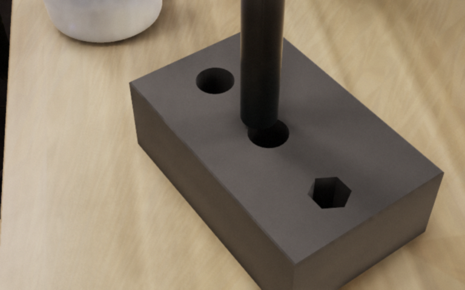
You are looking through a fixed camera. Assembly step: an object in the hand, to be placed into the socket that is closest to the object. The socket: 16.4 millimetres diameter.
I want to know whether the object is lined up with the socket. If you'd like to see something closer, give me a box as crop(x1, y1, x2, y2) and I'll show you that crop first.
crop(170, 0, 350, 180)
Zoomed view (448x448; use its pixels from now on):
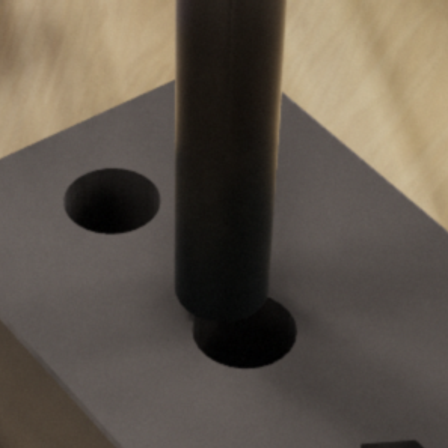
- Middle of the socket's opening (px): [244, 329]
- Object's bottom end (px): [221, 289]
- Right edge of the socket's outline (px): [297, 332]
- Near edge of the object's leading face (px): [219, 324]
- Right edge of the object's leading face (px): [269, 291]
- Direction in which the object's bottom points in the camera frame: [0.01, 0.64, 0.77]
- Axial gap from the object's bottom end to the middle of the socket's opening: 3 mm
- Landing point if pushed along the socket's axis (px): [221, 301]
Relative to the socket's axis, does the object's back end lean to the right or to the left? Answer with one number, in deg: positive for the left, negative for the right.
0
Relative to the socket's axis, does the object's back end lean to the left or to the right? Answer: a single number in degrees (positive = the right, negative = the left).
0
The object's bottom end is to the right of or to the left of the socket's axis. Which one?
Left
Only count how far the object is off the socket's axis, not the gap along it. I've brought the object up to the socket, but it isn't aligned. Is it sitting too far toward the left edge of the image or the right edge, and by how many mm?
The left edge, 4 mm
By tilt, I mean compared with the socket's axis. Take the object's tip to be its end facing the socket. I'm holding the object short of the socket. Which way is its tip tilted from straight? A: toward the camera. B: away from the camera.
B
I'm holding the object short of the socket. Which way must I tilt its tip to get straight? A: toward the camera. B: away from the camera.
A
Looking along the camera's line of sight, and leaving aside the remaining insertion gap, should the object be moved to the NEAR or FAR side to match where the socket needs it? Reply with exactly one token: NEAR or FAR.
NEAR
